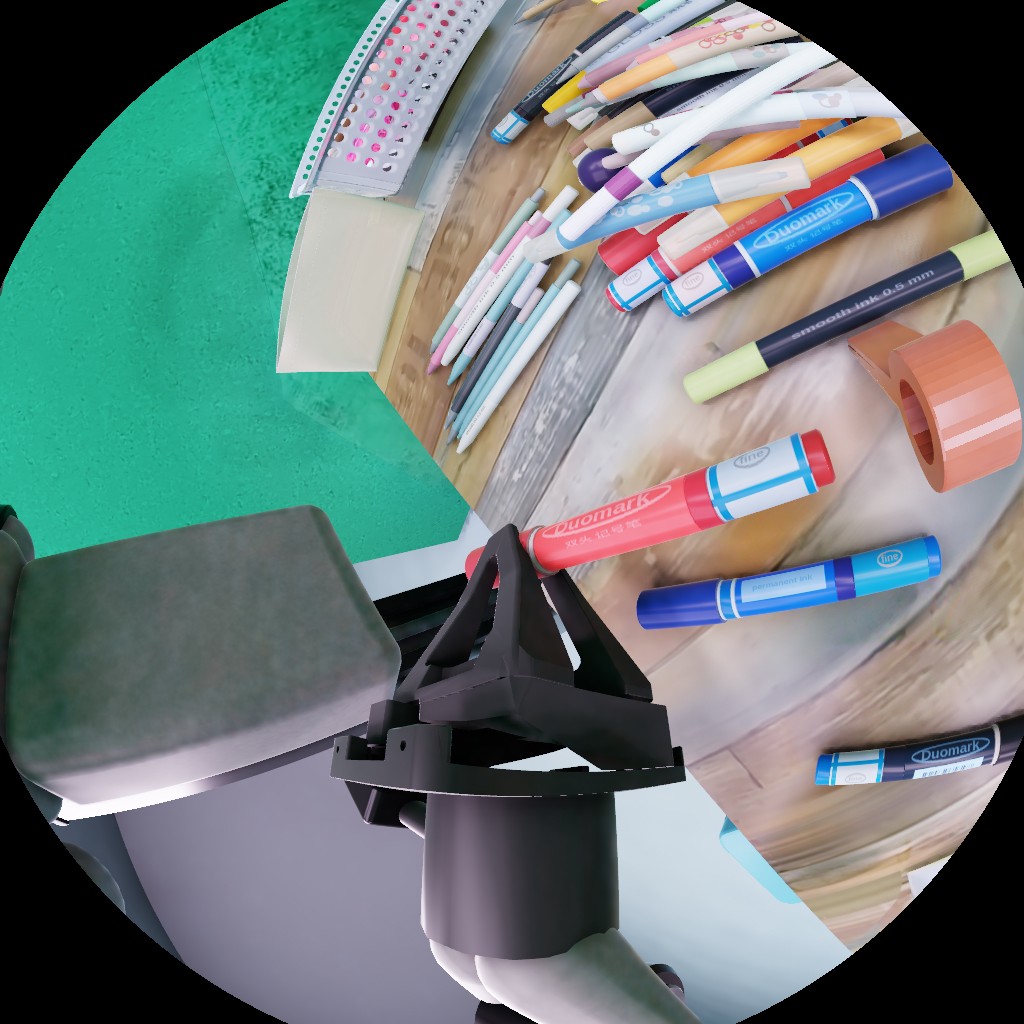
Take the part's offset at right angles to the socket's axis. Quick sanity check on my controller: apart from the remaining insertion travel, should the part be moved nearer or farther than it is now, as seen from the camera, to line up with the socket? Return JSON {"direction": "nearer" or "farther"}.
{"direction": "nearer"}
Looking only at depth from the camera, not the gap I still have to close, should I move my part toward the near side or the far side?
Toward the near side.
